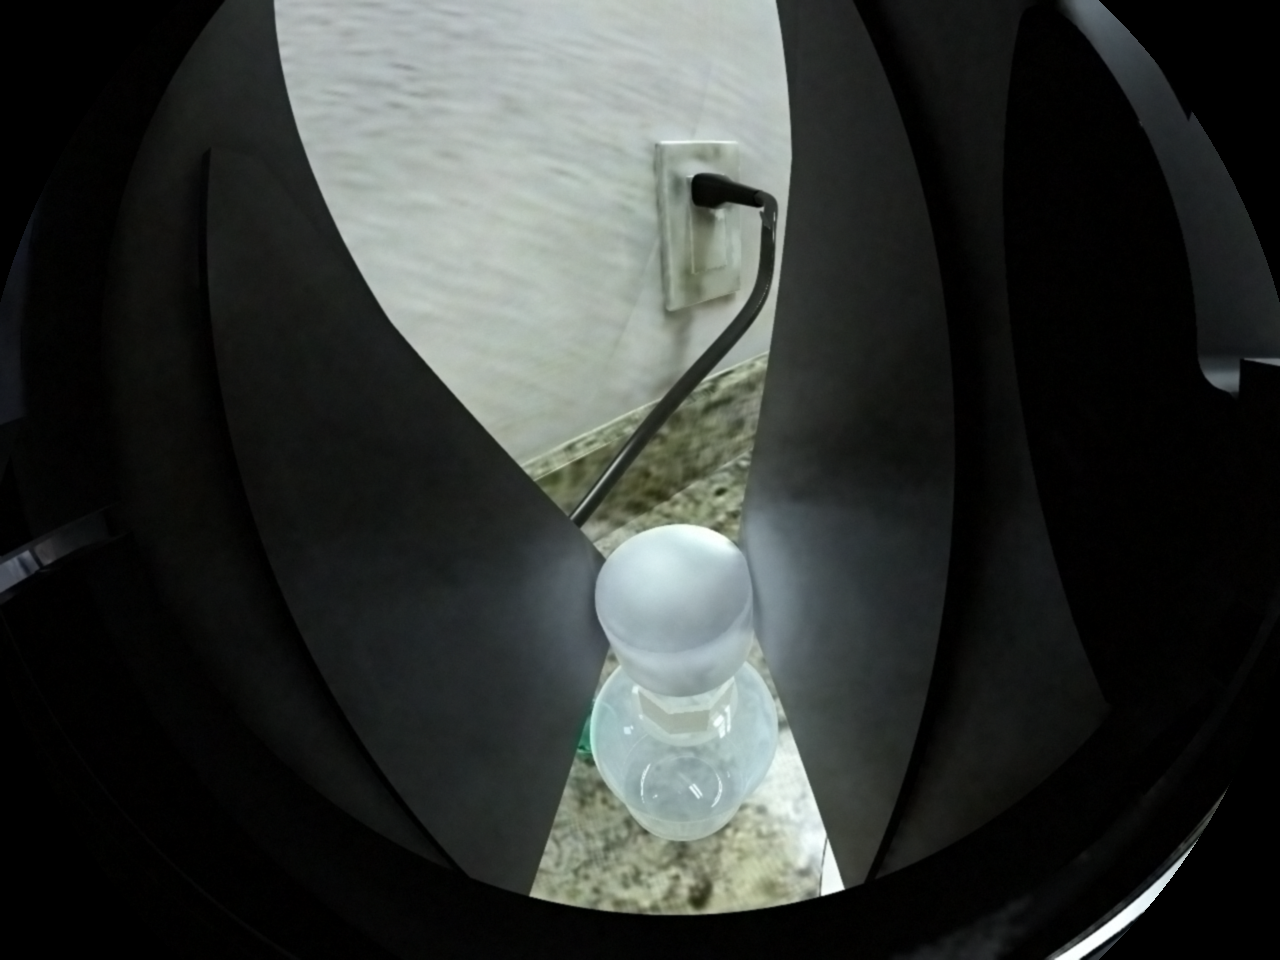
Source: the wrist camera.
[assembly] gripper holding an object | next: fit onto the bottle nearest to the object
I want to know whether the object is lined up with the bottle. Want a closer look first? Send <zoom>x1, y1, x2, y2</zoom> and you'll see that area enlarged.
<zoom>580, 500, 800, 720</zoom>
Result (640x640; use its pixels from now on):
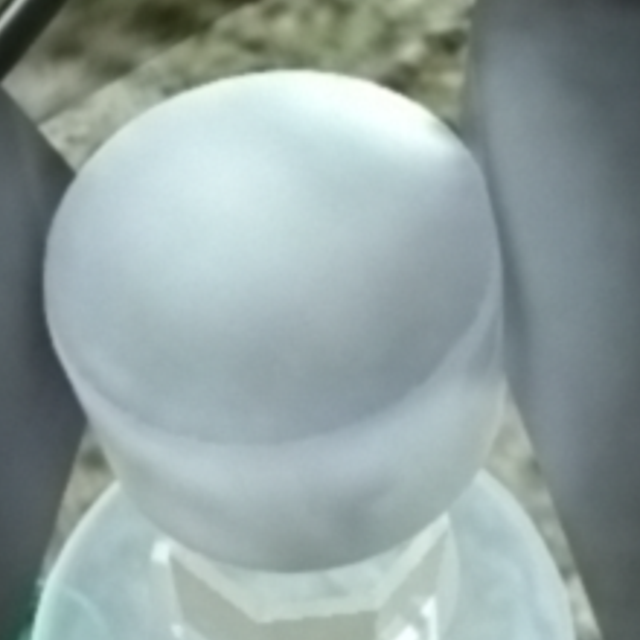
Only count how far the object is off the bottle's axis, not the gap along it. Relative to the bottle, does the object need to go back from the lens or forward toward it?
Forward toward the lens, 1.5 mm.
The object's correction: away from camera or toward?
Toward the camera.
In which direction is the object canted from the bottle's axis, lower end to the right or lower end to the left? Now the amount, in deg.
6 deg right
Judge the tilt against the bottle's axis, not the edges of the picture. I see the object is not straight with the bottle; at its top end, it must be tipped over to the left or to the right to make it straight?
It must be tipped to the right.
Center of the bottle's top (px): (303, 489)
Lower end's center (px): (300, 386)
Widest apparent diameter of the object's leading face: 407 px
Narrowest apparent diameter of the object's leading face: 347 px
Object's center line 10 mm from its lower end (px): (282, 313)
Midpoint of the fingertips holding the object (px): (263, 218)
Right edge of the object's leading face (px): (504, 369)
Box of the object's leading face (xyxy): [101, 223, 504, 575]
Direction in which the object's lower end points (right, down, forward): [0.19, 0.74, 0.65]
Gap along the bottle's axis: 14.1 mm
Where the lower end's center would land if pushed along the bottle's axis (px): (301, 472)
